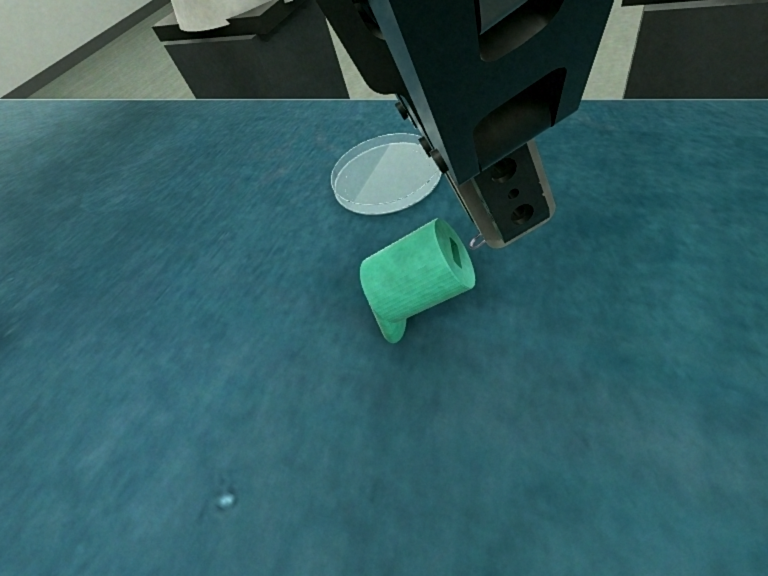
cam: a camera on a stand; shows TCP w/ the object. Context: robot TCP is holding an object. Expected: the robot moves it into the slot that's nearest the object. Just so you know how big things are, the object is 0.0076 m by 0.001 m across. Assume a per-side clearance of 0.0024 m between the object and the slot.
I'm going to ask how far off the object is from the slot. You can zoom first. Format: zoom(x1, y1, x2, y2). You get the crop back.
zoom(400, 210, 500, 310)
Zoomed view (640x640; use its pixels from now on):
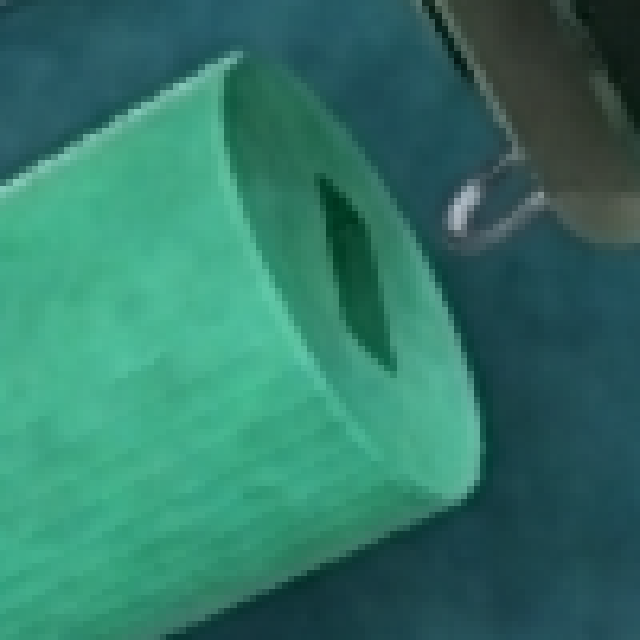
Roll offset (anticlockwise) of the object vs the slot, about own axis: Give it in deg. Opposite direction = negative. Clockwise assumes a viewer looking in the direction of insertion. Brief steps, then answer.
Across its leading end, its midline runs from (439, 236) to (451, 249)
Matched to the slot, that would run from (440, 237) to (450, 247)
So it's rolled about 21° clockwise
=> -21
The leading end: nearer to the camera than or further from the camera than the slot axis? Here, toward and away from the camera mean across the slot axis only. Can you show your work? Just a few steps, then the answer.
Leading end at (445, 242), slot at (356, 273)
Gap along the axis ≈ 6.4 mm
Pushed straight in, it lands at (339, 296)
Its miss has a component of 25.7 px nearer to the camera
Scale that way ≈ 5.58 px/mm
Offset = 25.7 / 5.58 = 4.6 mm
=> nearer
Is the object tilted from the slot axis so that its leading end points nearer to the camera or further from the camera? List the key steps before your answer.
If it were straight, the object would be seen about 75° from end-on
It's seen about 82° from end-on
Its tail end leans 82 - 75 = 7° further from the camera, so its leading end points nearer to the camera
=> nearer
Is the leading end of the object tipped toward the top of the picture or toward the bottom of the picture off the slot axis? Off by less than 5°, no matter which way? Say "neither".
down
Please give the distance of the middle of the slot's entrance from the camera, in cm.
14.5 cm
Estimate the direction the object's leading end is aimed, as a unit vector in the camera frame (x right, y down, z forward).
[-0.72, 0.60, 0.35]
